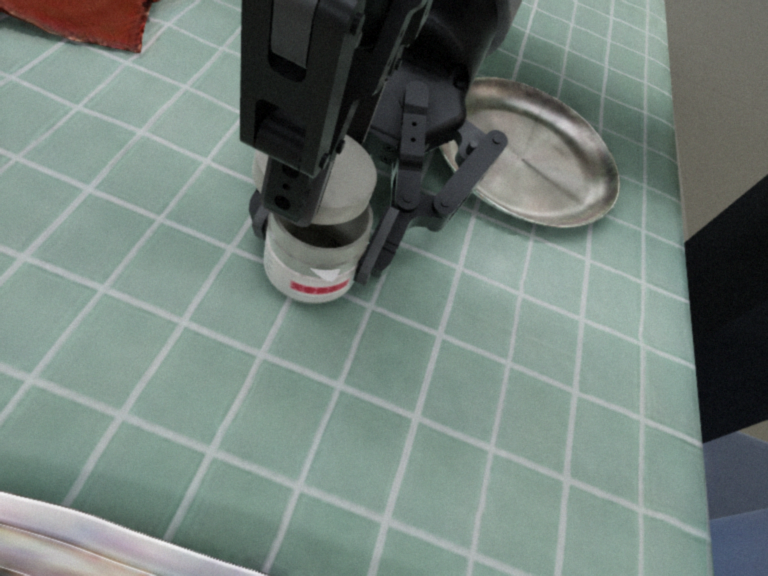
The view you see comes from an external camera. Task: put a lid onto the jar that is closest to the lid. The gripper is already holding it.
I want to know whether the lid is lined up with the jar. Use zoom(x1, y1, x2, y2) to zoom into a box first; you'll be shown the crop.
zoom(180, 40, 440, 300)
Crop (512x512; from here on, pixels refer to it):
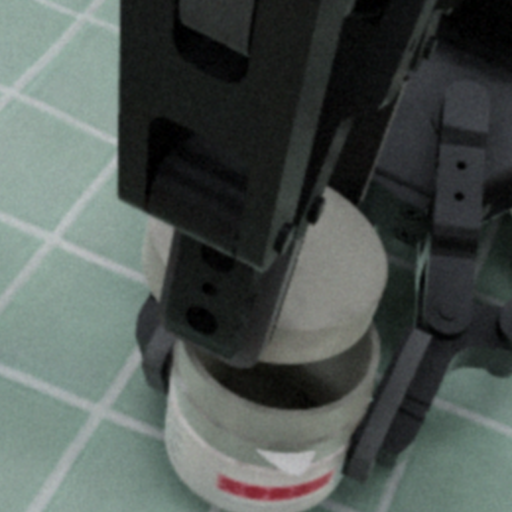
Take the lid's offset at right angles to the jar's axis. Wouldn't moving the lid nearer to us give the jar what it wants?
Yes
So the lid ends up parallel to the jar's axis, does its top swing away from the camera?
no
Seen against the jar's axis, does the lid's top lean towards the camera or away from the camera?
away
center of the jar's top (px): (283, 334)
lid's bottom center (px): (261, 276)
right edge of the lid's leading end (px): (373, 310)
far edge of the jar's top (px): (297, 263)
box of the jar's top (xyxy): [180, 260, 379, 416]
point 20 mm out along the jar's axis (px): (297, 274)
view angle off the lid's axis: 49°
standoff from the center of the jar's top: 8.5 mm
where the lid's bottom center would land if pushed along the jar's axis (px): (256, 301)
